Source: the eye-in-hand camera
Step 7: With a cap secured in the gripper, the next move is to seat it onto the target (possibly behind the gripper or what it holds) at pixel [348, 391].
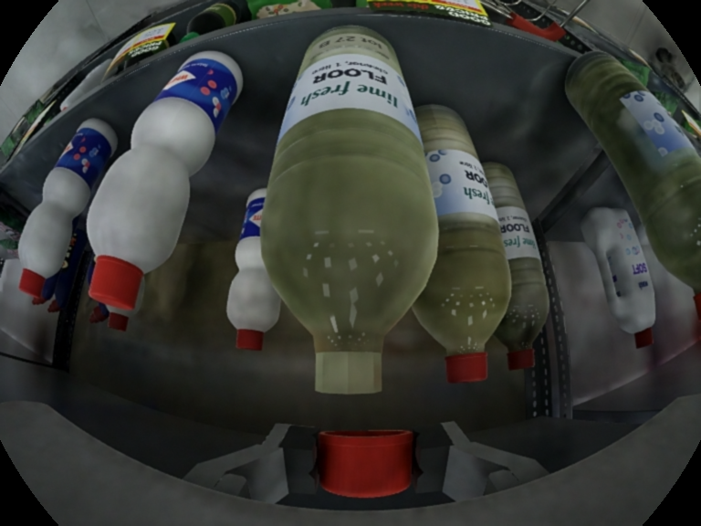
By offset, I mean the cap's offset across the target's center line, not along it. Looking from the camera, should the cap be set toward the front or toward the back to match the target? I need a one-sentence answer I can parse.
It should be set toward the back.
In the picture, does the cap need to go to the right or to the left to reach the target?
It needs to go to the left.
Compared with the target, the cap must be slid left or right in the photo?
Left
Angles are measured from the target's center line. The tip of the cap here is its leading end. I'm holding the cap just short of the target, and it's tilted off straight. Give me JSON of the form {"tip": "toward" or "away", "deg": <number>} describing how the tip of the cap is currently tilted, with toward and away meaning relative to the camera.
{"tip": "away", "deg": 9}
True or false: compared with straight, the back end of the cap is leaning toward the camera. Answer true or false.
true
